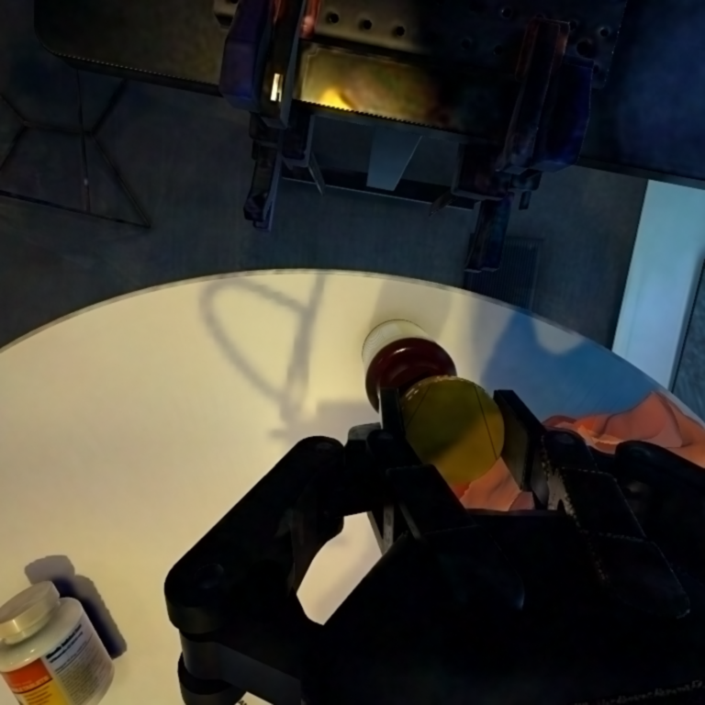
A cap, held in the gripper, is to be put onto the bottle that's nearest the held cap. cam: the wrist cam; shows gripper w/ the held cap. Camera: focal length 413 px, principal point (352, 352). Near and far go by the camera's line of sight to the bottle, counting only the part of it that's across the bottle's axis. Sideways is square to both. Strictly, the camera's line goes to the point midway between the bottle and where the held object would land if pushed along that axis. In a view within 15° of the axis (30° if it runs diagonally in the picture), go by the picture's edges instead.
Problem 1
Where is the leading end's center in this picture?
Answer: (442, 424)
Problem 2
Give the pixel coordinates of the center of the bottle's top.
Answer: (419, 399)
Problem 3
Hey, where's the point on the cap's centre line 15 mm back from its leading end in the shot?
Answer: (451, 433)
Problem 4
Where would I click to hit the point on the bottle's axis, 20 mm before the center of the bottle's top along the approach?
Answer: (427, 414)
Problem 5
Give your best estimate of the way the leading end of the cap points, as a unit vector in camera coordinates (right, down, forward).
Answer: [0.01, -0.04, 1.00]
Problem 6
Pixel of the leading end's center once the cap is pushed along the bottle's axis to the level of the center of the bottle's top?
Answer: (429, 400)
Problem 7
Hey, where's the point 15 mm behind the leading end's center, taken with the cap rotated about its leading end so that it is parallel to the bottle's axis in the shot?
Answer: (451, 440)
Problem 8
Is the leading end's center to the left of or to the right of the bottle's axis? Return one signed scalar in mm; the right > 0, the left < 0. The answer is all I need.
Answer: 4
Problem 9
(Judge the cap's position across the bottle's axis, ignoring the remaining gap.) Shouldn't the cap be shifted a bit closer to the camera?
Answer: Yes
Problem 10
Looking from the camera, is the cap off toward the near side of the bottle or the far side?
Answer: Far side
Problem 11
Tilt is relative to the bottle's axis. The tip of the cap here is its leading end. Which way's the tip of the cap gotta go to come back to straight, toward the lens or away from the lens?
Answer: Toward
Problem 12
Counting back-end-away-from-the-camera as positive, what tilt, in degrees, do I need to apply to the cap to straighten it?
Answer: 9 degrees
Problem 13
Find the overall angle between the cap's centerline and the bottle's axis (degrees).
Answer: 10°
